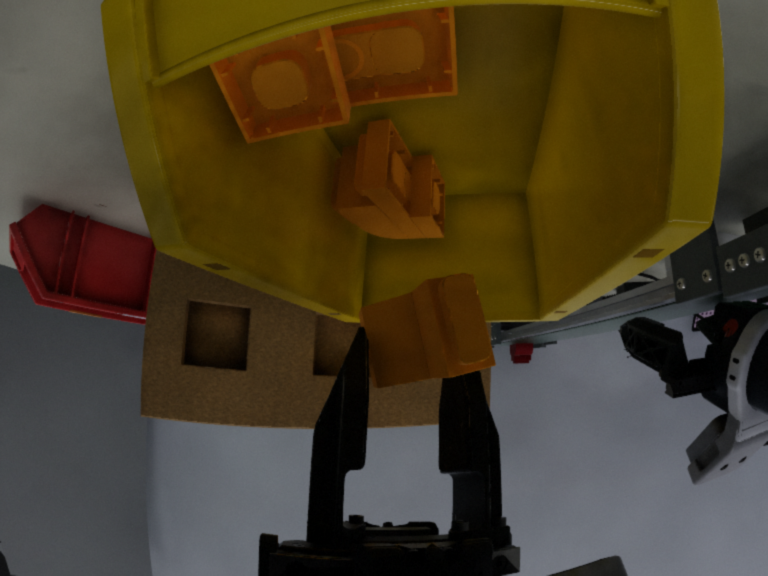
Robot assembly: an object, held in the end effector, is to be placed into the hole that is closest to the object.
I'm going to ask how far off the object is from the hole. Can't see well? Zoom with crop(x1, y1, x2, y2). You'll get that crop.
crop(280, 140, 600, 460)
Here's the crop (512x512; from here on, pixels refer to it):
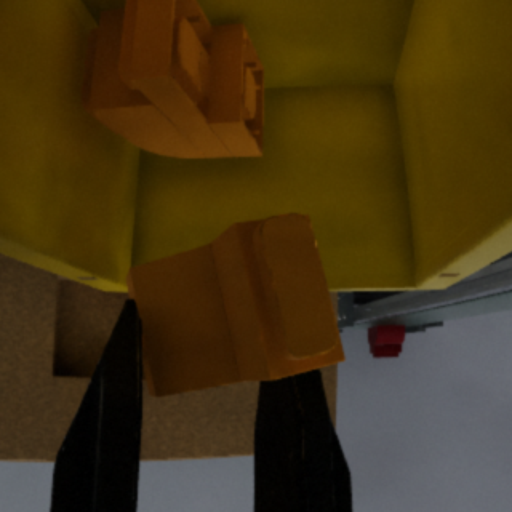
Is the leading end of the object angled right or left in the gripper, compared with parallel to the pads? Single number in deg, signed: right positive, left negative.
+1
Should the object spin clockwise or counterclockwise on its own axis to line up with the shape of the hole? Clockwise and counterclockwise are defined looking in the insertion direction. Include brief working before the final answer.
Across its leading end, its midline runs from [183, 266] to [208, 383]
Matched to the hole, that would run from [196, 266] to [195, 384]
So it's rolled about 13° counterclockwise
So: clockwise
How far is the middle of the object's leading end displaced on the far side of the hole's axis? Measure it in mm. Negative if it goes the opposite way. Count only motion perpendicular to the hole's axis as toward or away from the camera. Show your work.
Leading end at [196, 324], hole at [104, 329]
Gap along the axis ≈ 69.8 mm
Pushed straight in, it lands at [111, 331]
Its miss has a component of 7.4 px away from the camera
Scale that way ≈ 2.63 px/mm
Offset = 7.4 / 2.63 = 2.8 mm
So: +2.8
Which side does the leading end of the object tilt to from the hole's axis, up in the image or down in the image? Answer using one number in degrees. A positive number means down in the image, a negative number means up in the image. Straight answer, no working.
+5
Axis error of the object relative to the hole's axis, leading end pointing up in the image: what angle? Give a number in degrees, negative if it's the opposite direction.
-5
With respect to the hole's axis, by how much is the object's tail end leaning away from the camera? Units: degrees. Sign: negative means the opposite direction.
-13
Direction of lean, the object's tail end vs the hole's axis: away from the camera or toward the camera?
toward
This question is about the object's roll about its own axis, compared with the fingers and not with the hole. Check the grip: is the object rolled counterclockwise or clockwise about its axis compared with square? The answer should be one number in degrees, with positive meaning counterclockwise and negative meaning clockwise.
+17
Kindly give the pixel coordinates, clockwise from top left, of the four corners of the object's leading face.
[125, 277], [238, 256], [264, 370], [149, 396]
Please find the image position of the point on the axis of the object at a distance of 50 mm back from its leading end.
[259, 292]
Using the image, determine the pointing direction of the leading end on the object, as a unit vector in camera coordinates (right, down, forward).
[-0.16, 0.25, 0.95]
